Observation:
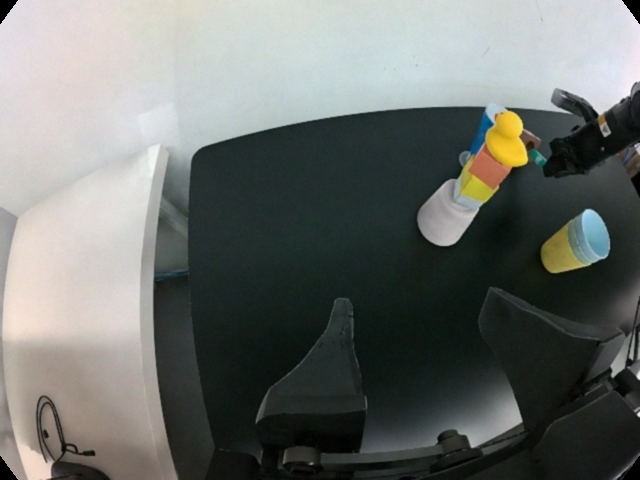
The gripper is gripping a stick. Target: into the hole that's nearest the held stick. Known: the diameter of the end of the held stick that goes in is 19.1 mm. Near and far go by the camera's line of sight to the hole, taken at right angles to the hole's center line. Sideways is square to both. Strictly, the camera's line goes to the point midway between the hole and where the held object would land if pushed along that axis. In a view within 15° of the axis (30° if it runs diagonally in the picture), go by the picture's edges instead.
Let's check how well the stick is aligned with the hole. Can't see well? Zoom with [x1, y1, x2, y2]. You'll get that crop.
[470, 100, 570, 200]
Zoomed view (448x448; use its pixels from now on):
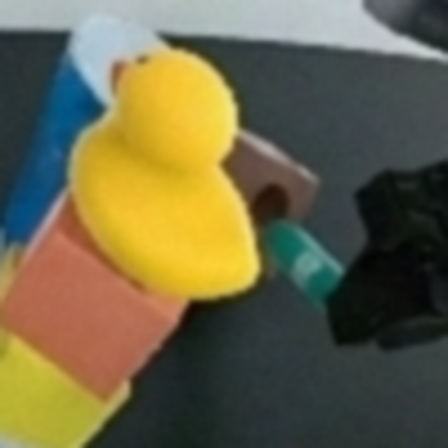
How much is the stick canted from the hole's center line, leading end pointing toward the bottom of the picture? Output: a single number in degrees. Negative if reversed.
-2
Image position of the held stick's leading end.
(276, 234)
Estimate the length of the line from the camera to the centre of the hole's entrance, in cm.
56.4 cm
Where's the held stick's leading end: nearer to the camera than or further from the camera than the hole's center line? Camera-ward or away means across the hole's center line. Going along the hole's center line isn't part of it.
further
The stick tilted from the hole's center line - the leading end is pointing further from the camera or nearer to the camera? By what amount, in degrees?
3° nearer
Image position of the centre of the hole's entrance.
(270, 206)
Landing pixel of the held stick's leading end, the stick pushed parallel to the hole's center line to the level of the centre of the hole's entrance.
(275, 233)
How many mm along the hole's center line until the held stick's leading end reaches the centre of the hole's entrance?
Hard to tell at this size: about 0 to 32 mm. A closer look would settle it.
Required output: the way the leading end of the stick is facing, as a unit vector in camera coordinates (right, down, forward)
[0.02, -0.72, 0.69]
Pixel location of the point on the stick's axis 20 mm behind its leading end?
(301, 259)
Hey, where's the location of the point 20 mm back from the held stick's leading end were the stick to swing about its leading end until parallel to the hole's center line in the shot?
(301, 256)
